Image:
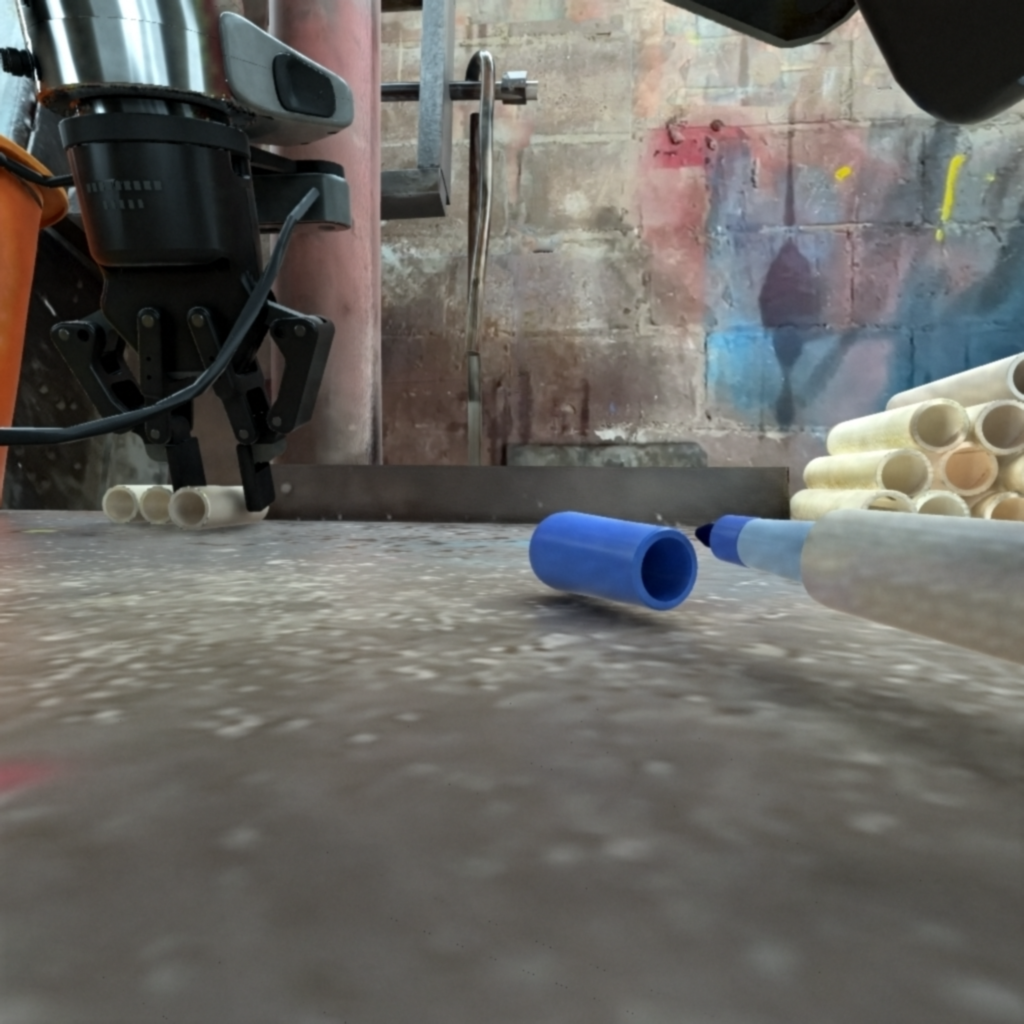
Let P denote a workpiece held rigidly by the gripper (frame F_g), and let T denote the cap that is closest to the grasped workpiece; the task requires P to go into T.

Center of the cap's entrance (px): (667, 569)
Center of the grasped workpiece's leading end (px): (698, 532)
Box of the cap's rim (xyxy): [641, 537, 691, 601]
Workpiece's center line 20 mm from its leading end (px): (791, 550)
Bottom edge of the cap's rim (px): (662, 601)
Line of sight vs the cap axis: 41°
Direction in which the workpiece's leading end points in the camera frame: [-0.42, -0.10, 0.90]
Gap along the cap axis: 3.5 mm
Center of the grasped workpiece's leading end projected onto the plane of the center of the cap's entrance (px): (684, 531)

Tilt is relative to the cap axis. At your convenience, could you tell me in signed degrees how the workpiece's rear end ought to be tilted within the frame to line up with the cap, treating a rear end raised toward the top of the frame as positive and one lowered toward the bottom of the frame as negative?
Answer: +3°

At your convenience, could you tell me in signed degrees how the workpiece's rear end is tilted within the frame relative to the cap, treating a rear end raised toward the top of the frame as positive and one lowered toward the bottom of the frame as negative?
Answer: -3°

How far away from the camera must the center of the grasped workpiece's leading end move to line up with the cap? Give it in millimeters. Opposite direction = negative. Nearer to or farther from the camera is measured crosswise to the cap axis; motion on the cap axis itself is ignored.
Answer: -2.7

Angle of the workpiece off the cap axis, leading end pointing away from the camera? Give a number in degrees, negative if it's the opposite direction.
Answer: 1

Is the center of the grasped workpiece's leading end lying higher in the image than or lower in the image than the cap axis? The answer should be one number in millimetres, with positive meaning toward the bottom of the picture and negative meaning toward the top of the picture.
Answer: -7.1

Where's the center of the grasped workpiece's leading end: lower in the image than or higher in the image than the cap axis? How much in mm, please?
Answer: 7.1 mm higher
